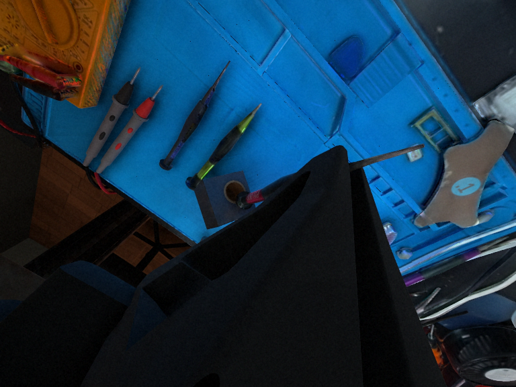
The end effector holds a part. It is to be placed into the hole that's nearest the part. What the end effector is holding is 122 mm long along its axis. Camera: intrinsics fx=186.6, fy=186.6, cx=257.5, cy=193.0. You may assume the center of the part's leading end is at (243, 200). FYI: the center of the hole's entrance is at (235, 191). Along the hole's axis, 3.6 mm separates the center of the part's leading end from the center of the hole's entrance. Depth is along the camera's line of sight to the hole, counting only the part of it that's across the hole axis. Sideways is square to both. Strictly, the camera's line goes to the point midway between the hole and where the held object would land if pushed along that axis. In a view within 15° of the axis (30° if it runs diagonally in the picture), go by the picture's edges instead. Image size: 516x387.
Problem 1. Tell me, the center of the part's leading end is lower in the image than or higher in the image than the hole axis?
Lower

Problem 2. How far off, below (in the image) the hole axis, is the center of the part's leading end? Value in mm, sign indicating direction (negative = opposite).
9.7

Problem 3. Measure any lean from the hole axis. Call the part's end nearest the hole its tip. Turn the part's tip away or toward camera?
toward

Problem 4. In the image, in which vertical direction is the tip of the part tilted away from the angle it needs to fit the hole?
Up

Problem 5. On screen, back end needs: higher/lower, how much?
Higher, 3°

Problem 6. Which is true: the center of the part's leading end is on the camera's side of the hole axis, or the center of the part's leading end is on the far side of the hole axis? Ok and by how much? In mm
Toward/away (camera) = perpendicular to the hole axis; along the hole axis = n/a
Far side, 0.7 mm
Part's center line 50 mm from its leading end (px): (274, 191)
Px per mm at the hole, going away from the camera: 1.1
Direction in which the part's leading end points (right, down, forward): [-0.44, 0.15, 0.89]
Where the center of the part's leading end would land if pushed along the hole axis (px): (241, 201)
